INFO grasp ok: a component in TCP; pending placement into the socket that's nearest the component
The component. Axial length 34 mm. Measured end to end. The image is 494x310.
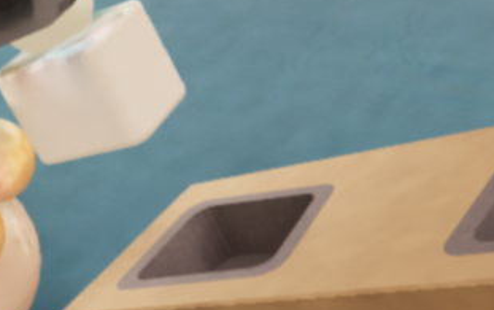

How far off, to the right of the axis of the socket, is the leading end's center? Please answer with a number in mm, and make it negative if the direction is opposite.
-8.2

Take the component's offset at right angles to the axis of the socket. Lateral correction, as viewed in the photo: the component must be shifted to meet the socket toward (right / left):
Right

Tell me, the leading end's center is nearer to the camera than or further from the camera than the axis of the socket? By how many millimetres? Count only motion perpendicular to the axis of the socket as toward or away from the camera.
further, 17.4 mm

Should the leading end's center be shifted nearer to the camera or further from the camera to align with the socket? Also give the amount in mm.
nearer, 17.4 mm

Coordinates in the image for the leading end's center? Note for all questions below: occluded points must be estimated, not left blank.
[119, 128]

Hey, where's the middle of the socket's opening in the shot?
[229, 234]

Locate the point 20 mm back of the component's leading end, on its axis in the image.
[67, 33]

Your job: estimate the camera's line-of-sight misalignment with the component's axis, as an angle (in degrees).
75°

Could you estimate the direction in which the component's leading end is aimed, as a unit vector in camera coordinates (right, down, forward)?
[0.50, 0.80, 0.33]

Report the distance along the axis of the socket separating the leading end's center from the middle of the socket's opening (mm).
21.9 mm

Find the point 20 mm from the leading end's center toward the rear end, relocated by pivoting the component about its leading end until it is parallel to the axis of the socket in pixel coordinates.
[67, 33]

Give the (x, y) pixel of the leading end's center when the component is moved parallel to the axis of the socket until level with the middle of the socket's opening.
[173, 227]
